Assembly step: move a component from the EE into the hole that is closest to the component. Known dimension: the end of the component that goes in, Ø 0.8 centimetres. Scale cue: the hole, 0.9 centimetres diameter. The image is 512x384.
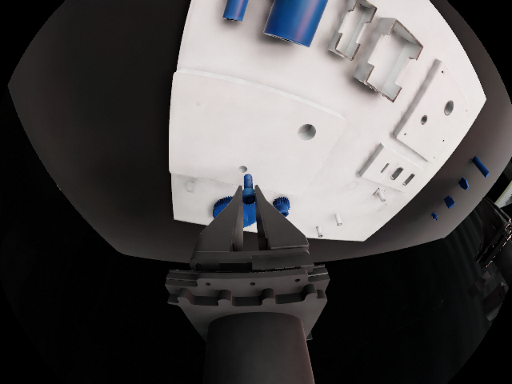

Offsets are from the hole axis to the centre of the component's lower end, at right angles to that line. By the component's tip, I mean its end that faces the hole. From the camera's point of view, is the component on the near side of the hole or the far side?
The near side.
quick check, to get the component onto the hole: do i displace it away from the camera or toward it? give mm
away from the camera, 2.0 mm
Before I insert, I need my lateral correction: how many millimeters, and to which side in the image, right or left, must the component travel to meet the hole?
5.4 mm, left
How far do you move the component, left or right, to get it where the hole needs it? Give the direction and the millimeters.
5.4 mm left
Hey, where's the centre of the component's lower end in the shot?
[248, 177]
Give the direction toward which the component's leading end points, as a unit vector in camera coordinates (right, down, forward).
[-0.05, -0.72, 0.69]
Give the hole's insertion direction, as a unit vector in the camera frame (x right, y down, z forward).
[-0.03, -0.73, 0.68]
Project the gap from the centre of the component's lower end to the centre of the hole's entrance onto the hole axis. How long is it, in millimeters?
13.3 mm
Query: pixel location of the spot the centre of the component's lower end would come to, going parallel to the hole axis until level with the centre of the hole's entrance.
[248, 168]
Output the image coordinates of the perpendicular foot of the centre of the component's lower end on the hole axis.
[242, 178]
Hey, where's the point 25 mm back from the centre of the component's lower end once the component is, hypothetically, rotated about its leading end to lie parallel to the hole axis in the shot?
[247, 197]
